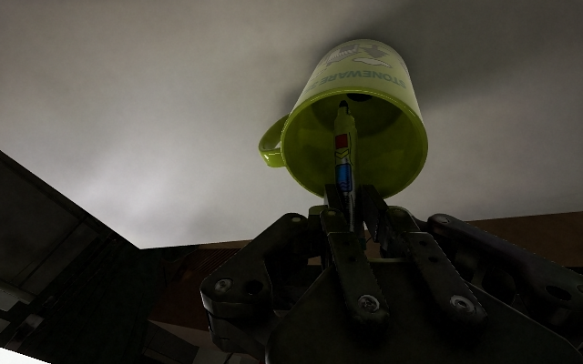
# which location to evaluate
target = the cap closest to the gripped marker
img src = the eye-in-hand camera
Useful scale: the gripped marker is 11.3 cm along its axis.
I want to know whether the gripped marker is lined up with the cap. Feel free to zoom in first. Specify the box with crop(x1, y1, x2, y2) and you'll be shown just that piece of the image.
crop(270, 60, 370, 160)
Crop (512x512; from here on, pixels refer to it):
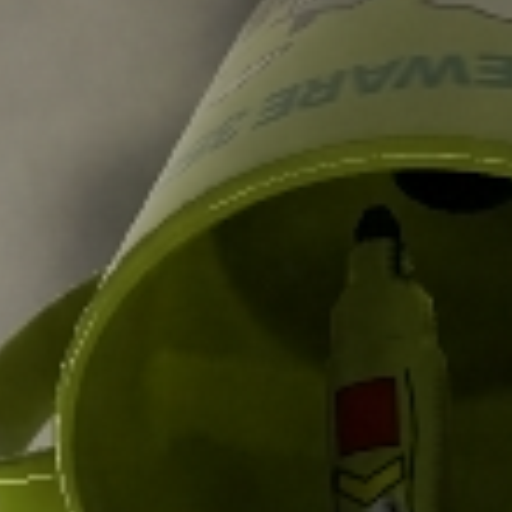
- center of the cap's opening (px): [454, 179]
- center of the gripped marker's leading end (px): [376, 208]
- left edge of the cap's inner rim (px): [401, 169]
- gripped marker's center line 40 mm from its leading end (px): [389, 465]
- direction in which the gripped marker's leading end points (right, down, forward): [0.00, -0.98, 0.22]
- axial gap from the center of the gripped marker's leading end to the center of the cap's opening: 4.9 mm
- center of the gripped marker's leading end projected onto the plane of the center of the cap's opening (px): [383, 178]
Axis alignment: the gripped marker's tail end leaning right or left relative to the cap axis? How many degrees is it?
right, 15.4°
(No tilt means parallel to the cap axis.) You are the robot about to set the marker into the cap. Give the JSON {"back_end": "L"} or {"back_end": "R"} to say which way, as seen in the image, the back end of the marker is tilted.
{"back_end": "R"}
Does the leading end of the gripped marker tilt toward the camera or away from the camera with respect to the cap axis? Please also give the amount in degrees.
away, 1.6°
